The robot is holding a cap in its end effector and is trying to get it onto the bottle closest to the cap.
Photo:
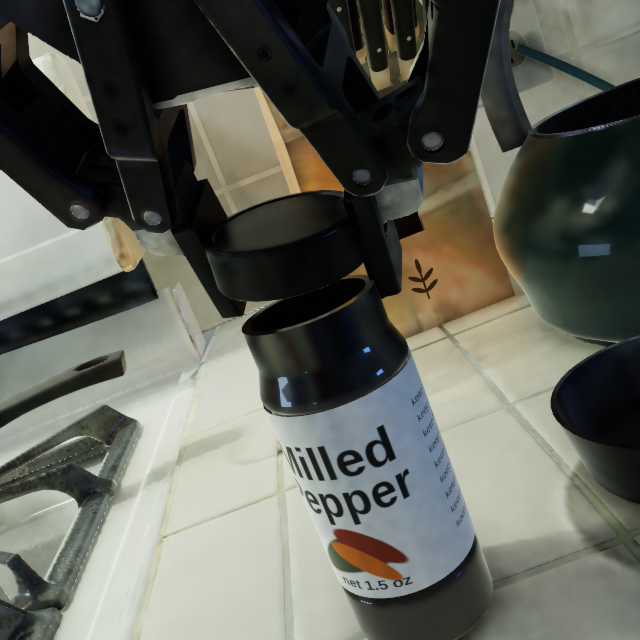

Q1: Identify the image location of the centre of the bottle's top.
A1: x=307, y=303
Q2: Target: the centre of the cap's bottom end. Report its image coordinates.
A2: x=293, y=264
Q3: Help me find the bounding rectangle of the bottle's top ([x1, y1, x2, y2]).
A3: [241, 274, 374, 335]
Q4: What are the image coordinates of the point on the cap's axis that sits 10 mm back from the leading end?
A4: x=284, y=231
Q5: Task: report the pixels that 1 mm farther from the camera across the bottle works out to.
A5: 0.9
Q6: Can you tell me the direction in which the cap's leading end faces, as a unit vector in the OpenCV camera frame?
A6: [0.24, 0.87, 0.44]
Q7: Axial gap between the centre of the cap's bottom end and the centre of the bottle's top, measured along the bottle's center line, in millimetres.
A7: 11 mm
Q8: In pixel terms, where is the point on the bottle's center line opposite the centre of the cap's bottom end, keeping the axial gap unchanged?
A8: x=293, y=268
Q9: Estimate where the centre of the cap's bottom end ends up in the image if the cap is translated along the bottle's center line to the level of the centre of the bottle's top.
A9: x=307, y=298
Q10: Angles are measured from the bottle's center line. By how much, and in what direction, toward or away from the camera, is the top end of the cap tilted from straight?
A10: 11° toward the camera
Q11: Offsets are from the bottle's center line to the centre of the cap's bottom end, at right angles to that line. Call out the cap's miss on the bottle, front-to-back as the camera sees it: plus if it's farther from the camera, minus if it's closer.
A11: +5 mm
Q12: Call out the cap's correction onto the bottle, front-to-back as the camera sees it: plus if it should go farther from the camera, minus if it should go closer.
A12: -5 mm
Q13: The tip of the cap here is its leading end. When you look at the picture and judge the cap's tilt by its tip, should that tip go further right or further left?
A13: The tip should go further right.
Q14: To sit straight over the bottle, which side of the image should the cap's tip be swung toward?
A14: Right
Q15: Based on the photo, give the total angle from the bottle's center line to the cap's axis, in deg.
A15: 12°
